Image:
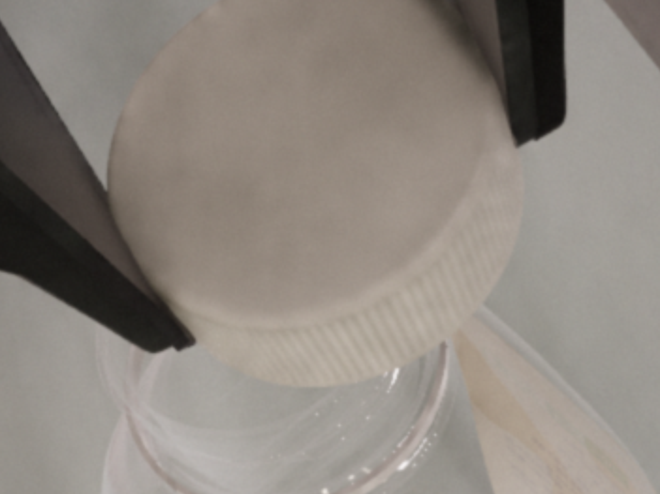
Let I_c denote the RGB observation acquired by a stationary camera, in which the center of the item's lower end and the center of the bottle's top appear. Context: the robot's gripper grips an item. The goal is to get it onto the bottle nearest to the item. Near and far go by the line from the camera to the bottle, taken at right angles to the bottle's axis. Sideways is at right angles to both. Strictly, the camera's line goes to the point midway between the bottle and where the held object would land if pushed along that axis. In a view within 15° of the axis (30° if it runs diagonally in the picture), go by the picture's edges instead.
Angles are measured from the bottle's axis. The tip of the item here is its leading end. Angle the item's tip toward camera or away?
toward
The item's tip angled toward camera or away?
away
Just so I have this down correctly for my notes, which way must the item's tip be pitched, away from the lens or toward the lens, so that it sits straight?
Toward
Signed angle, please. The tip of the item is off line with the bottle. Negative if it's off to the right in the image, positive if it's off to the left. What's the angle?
-4°
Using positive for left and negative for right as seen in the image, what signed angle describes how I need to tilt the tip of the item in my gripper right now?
4°
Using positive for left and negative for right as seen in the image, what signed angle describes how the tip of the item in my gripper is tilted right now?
-4°
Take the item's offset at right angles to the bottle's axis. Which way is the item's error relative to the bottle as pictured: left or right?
Right
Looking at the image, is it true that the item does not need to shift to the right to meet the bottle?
Yes
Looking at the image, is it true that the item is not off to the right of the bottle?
No
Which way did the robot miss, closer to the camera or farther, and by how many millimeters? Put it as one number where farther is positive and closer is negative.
+1.9 mm
